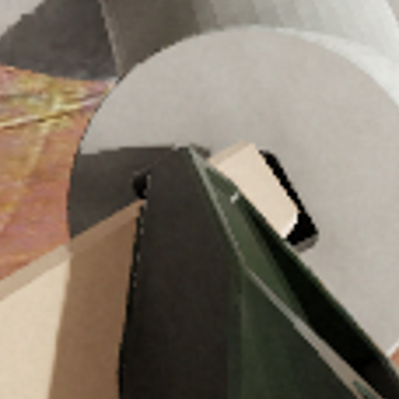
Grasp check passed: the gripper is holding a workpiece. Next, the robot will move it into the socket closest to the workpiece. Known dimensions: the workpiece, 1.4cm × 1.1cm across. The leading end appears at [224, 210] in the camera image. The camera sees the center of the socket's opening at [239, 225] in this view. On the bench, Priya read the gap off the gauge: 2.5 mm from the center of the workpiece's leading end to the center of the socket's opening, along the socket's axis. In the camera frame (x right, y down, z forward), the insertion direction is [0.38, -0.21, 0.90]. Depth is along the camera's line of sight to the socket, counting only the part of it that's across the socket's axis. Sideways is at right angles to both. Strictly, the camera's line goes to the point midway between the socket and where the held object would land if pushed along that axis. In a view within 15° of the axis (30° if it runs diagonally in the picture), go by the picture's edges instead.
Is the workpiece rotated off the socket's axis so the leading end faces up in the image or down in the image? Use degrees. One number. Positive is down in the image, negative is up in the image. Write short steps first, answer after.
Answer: Leading end at [224, 210]
50 mm back along its center line: [34, 369]
If it were straight, that would be at [3, 327]
The difference has a component of 52.4 px down in the image
At about 15.66 px/mm, that's 52.4 / 15.66 = 3.3 mm
Its rear end leans asin(3.3 / 50) = 4° that way, so its leading end points up in the image
Final answer: -4
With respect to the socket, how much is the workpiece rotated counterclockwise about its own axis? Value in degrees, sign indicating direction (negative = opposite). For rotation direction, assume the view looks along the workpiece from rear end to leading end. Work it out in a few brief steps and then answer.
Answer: Across its leading end, its midline runs from [197, 170] to [252, 250]
Matched to the socket, that would run from [200, 169] to [249, 252]
So it's rolled about 4° counterclockwise
Final answer: 4
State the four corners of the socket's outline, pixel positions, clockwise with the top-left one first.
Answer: [159, 210], [269, 145], [323, 241], [210, 300]
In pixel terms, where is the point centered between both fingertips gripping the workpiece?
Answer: [61, 235]
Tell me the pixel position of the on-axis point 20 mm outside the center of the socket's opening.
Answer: [183, 259]
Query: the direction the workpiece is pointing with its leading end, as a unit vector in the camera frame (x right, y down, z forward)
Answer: [0.34, -0.26, 0.90]
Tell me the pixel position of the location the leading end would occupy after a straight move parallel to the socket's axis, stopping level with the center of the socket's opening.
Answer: [231, 207]
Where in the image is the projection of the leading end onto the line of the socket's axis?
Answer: [233, 229]
